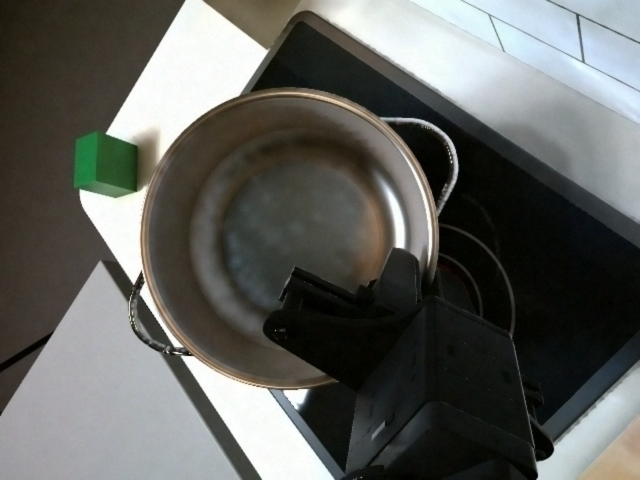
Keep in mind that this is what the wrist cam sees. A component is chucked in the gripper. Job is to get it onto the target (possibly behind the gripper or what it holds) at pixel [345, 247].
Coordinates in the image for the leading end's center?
(300, 239)

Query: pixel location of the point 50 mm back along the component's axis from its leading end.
(285, 238)

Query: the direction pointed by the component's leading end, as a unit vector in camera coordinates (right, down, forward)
[0.08, 0.01, 1.00]

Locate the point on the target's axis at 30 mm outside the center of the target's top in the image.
(318, 239)

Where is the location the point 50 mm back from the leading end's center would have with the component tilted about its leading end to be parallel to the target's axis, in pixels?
(235, 222)

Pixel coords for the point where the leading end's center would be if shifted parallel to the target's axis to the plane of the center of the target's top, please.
(339, 250)

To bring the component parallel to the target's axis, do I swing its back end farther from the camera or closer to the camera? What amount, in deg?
Farther, 28 degrees

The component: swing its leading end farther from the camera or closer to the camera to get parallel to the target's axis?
Closer

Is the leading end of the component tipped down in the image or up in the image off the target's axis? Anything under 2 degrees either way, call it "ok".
ok

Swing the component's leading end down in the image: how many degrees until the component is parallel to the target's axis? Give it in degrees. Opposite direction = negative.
1

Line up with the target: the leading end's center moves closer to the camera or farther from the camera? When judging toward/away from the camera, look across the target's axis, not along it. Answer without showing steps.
Closer

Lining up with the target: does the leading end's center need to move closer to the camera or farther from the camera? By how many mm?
Closer, 3.1 mm
